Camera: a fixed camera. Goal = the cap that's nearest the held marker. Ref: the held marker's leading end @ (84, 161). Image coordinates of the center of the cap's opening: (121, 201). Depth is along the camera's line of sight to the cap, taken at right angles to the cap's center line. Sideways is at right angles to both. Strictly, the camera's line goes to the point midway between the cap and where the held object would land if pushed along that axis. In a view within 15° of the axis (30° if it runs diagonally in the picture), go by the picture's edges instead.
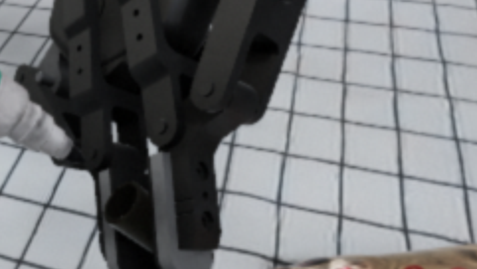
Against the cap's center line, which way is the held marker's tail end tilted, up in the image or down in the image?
Down
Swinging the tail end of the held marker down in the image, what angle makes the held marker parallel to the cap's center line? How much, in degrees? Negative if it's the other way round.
-5
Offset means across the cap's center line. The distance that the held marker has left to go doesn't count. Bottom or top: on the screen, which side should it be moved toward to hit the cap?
bottom
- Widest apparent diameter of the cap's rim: 40 px
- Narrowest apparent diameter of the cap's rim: 22 px
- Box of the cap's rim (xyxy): [106, 184, 136, 219]
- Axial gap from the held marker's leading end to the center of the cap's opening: 18 mm
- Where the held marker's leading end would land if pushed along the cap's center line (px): (123, 192)
